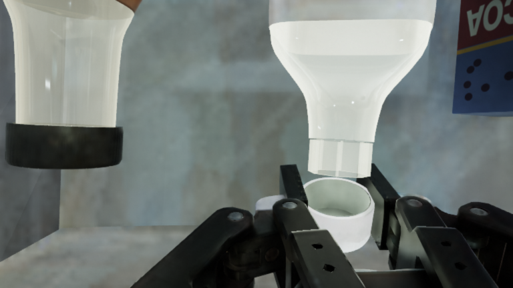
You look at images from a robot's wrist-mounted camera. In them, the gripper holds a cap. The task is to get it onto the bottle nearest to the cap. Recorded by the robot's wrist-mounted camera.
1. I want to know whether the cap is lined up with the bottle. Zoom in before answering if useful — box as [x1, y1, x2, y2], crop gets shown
[280, 150, 410, 280]
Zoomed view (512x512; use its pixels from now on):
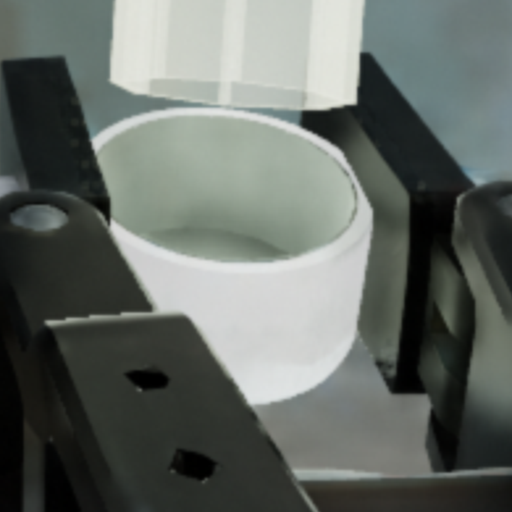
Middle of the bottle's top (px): (230, 92)
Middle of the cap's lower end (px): (221, 182)
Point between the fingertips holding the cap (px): (179, 128)
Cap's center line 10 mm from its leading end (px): (213, 262)
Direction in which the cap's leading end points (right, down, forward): [-0.01, -0.90, -0.43]
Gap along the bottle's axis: 9 mm
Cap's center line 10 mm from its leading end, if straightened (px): (214, 278)
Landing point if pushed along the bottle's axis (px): (227, 95)
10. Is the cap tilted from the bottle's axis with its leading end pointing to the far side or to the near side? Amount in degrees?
23° to the near side
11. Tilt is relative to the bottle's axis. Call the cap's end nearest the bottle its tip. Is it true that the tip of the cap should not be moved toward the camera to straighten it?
Yes
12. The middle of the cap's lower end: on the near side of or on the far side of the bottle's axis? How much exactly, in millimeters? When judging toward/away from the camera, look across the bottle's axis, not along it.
Unclear from this view: probably between 5 mm to the near side and 6 mm to the far side. A closer look or another angle would help.
